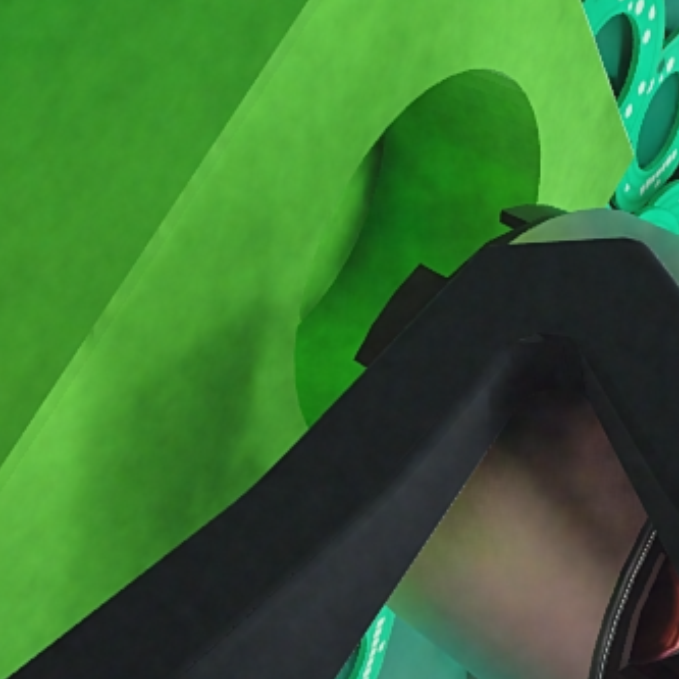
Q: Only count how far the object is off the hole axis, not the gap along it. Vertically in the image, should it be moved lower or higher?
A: Higher
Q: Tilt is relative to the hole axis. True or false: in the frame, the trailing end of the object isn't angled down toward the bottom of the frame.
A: False
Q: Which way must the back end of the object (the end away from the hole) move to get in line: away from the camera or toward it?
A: Away from the camera
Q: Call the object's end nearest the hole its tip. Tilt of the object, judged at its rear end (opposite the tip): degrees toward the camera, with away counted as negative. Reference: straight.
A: 11.3°
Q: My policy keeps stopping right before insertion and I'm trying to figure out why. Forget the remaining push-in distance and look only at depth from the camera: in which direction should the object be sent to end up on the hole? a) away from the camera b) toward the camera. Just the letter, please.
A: a
